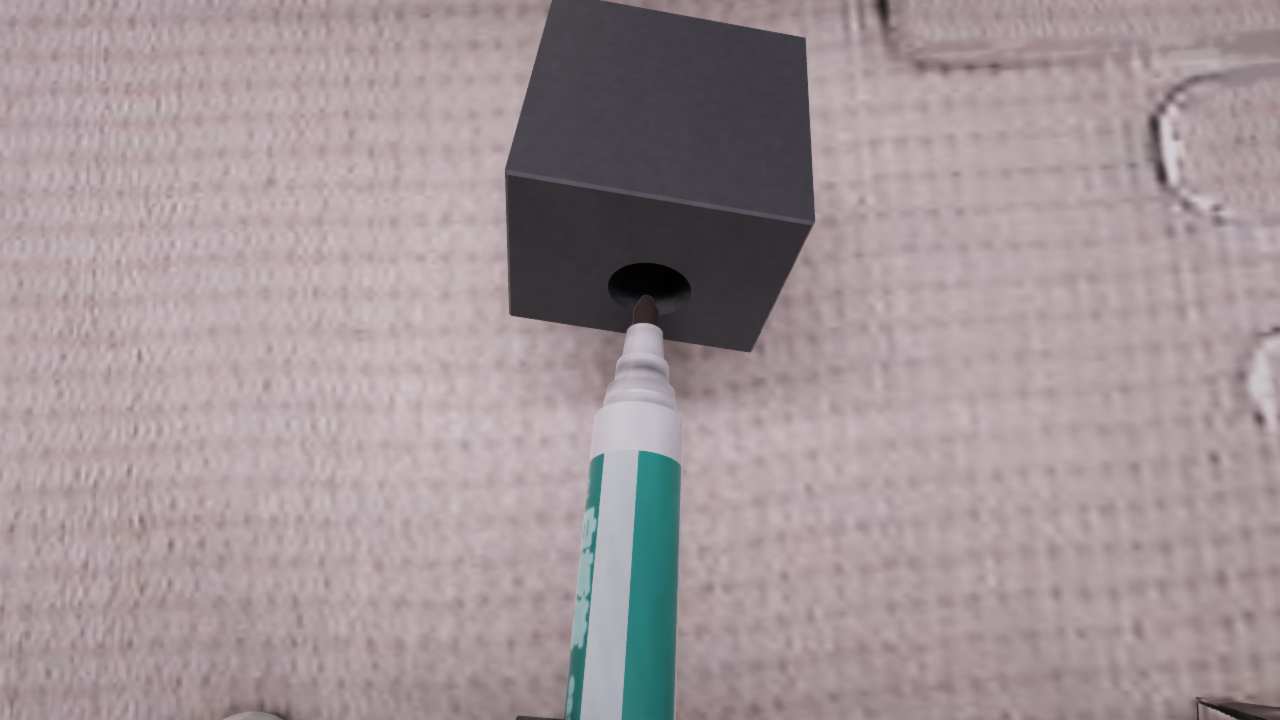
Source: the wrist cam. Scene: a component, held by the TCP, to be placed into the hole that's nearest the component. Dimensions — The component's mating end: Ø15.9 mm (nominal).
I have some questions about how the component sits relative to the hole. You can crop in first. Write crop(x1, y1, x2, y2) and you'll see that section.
crop(420, 190, 860, 630)
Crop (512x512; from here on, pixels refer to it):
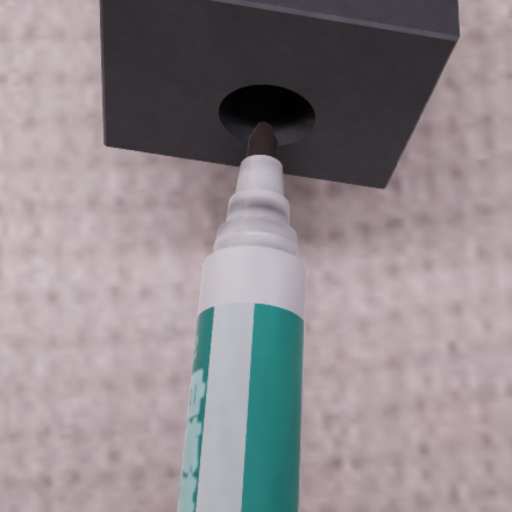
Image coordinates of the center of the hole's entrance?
(267, 116)
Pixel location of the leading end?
(264, 124)
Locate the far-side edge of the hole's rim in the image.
(263, 145)
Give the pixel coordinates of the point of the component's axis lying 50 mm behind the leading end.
(244, 421)
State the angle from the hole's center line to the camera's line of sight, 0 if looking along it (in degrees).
52 deg
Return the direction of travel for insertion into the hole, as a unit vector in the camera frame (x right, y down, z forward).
[0.09, -0.84, 0.54]
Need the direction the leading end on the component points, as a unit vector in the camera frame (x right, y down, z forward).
[0.06, -0.86, 0.51]
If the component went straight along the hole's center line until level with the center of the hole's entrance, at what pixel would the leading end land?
(265, 114)
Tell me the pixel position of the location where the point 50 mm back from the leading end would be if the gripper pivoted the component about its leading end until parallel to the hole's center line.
(232, 416)
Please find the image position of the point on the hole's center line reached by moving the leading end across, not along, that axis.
(265, 126)
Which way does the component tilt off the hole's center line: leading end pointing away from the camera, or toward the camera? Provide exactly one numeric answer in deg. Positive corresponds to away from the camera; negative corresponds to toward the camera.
-2
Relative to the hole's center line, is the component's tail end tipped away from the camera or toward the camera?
Away
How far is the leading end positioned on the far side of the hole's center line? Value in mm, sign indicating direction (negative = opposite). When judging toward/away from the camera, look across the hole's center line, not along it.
-0.6
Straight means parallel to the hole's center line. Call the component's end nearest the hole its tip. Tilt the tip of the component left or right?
Right
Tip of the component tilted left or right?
Left
